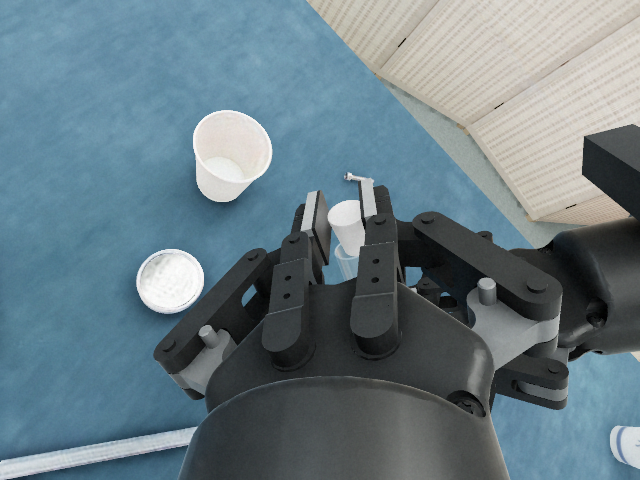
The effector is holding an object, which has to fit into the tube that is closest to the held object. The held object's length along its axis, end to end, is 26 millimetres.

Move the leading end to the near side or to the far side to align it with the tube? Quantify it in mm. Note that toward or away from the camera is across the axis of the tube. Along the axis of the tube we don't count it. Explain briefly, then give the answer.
Leading end at (357, 247), tube at (351, 247)
Gap along the axis ≈ 4.0 mm
Pushed straight in, it lands at (359, 252)
Its miss has a component of 7.9 px to the near side
Scale that way ≈ 0.97 px/mm
Offset = 7.9 / 0.97 = 8.1 mm
=> Far side, 8.1 mm

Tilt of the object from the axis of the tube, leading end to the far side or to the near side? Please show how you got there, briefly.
Leading end at (357, 247)
20 mm back along its center line: (349, 220)
If it were straight, that would be at (348, 217)
The difference has a component of 2.9 px to the near side
At about 0.92 px/mm, that's 2.9 / 0.92 = 3.2 mm
Its back end leans asin(3.2 / 20) = 9° that way, so its leading end points to the far side
=> Far side

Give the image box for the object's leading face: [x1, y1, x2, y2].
[344, 237, 371, 257]

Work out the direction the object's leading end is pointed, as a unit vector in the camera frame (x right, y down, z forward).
[0.29, 0.71, 0.64]

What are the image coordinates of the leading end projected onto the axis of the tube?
(349, 242)

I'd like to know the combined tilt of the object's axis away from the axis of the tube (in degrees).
9°
